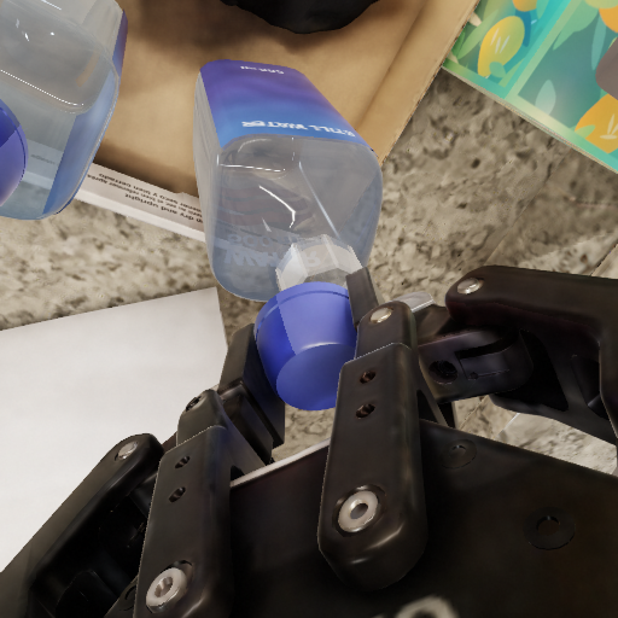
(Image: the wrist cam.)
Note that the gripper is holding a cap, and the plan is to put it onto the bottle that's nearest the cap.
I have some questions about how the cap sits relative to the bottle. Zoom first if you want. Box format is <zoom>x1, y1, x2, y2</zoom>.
<zoom>200, 190, 460, 450</zoom>
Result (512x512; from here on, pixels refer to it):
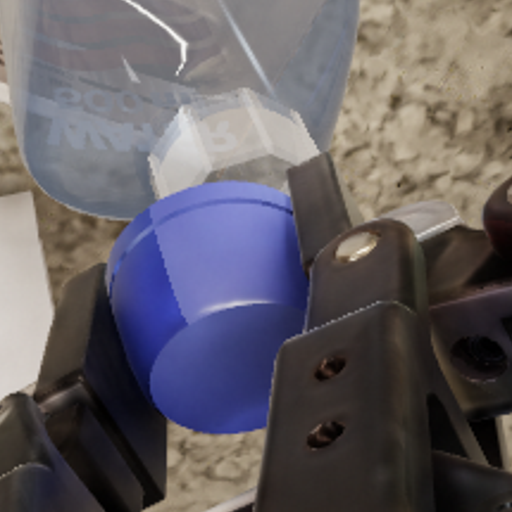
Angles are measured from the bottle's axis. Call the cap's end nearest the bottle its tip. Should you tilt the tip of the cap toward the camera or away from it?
away
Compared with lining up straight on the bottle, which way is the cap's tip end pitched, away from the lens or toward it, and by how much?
Toward the lens, 4°
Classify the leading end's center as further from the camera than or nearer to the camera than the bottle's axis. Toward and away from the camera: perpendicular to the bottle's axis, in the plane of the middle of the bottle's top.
Further
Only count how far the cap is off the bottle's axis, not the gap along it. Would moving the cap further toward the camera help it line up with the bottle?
Yes
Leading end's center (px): x=213, y=263
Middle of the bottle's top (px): x=254, y=221
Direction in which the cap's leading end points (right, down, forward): [-0.19, -0.64, 0.74]
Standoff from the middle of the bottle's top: 3.3 mm
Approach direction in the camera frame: [-0.20, -0.58, 0.79]
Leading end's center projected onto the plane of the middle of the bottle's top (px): x=209, y=250
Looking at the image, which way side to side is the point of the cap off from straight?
Right
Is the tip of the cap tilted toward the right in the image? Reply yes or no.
yes
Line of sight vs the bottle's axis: 38°
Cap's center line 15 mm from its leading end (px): x=234, y=336
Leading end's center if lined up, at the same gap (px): x=259, y=234
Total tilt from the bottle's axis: 5°
